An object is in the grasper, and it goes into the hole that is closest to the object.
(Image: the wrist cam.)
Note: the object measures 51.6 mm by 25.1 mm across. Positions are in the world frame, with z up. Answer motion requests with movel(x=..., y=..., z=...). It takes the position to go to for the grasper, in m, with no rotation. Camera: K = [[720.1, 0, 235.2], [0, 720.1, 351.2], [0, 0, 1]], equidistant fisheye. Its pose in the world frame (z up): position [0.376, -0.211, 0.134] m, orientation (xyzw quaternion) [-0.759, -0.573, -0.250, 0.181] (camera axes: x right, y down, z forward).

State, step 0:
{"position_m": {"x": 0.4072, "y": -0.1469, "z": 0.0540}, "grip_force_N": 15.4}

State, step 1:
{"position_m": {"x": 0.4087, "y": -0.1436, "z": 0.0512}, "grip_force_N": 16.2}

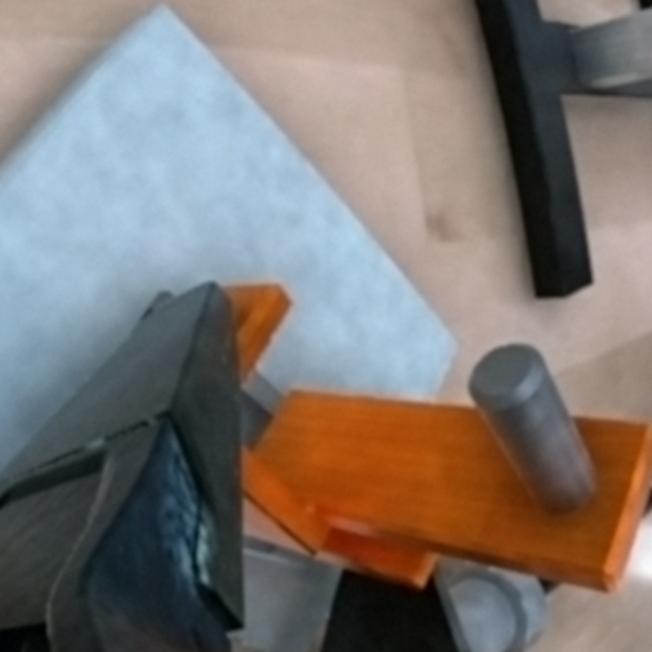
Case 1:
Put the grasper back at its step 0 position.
movel(x=0.4072, y=-0.1469, z=0.0540)
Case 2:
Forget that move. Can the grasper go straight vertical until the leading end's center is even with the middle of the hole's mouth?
movel(x=0.4087, y=-0.1436, z=0.0460)
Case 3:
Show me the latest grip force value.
16.2 N
